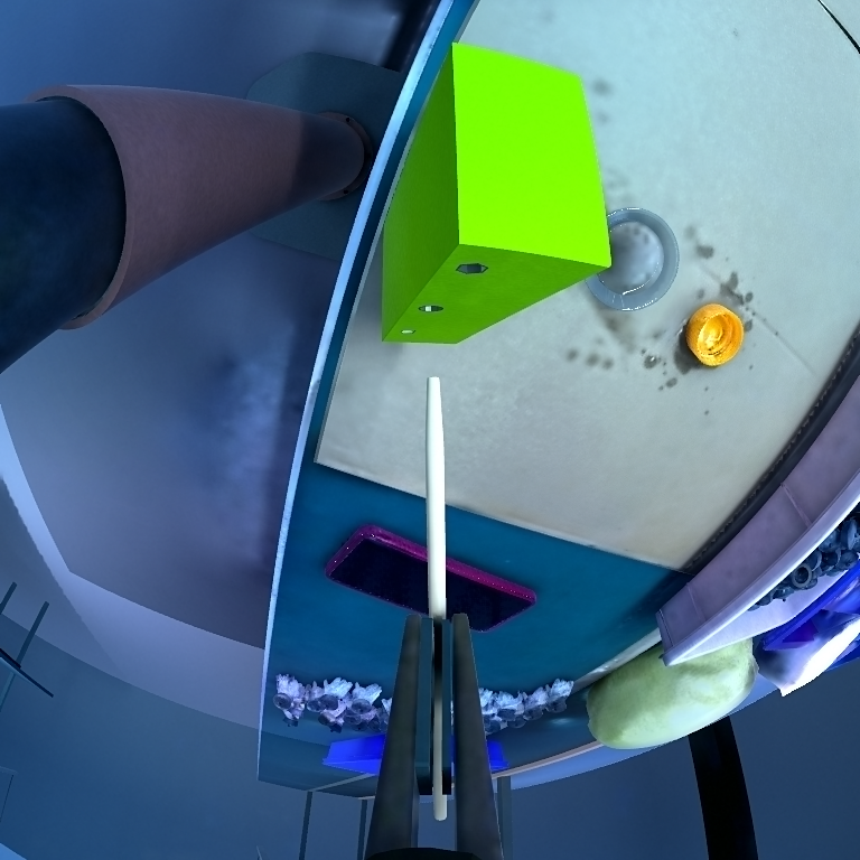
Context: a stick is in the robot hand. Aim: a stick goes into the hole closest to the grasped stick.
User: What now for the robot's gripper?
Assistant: Swing the stick's tail end 4° farther from the camera, pivoting on its leading end. Shift the stick 0.33 cm closer to the camera. Then push it straight in.
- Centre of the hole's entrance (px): (430, 308)
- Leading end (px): (433, 376)
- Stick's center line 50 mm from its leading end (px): (436, 563)
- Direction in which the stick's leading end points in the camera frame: [-0.02, -1.00, 0.02]
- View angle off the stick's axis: 82°
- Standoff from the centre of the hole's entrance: 1.76 cm
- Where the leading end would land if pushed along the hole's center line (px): (432, 311)
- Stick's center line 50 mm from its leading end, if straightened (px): (433, 560)
